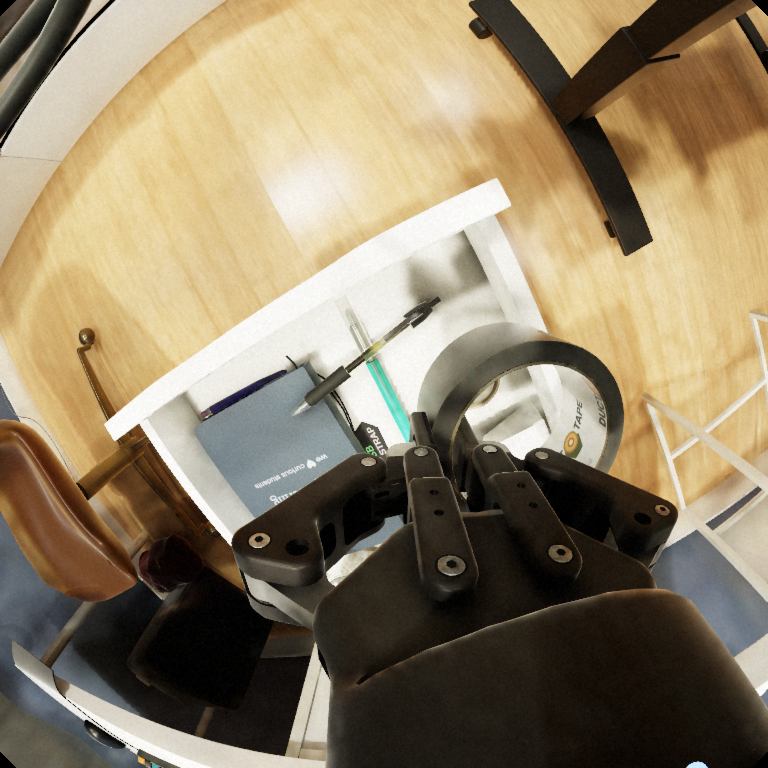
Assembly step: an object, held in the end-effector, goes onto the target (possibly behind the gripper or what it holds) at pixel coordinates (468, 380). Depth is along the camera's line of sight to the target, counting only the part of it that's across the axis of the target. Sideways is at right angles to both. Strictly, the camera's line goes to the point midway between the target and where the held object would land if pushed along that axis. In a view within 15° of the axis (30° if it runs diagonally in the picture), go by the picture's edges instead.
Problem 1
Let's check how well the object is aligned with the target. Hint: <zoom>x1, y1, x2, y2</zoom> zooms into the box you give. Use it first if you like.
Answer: <zoom>400, 230, 660, 490</zoom>
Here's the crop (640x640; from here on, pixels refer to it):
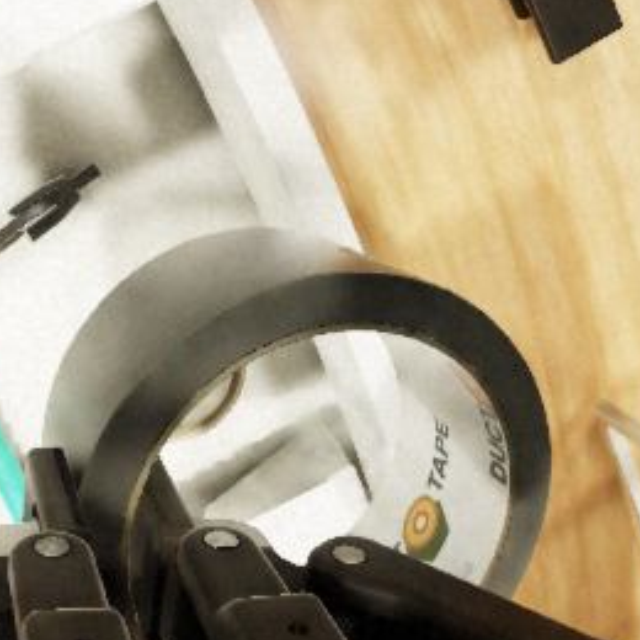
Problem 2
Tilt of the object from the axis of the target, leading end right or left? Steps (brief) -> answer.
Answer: Leading end at [251, 437]
30 mm back along its center line: [297, 493]
If it were straight, that would be at [281, 497]
The difference has a component of 16.0 px right
At about 4.97 px/mm, that's 16.0 / 4.97 = 3.2 mm
Its tail end leans asin(3.2 / 30) = 6° that way, so its leading end points left
Answer: left
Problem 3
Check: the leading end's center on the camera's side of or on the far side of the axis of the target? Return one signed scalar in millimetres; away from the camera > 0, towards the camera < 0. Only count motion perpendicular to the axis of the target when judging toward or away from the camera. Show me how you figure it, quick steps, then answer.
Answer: Leading end at [251, 437], target at [169, 371]
Gap along the axis ≈ 71.5 mm
Pushed straight on, it lands at [201, 342]
Its miss has a component of 12.1 px towards the camera
Scale that way ≈ 3.09 px/mm
Offset = 12.1 / 3.09 = 3.9 mm
Answer: -3.9
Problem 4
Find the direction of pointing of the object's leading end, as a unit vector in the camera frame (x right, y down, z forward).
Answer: [-0.02, -0.31, 0.95]
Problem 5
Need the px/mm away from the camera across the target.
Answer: 3.1
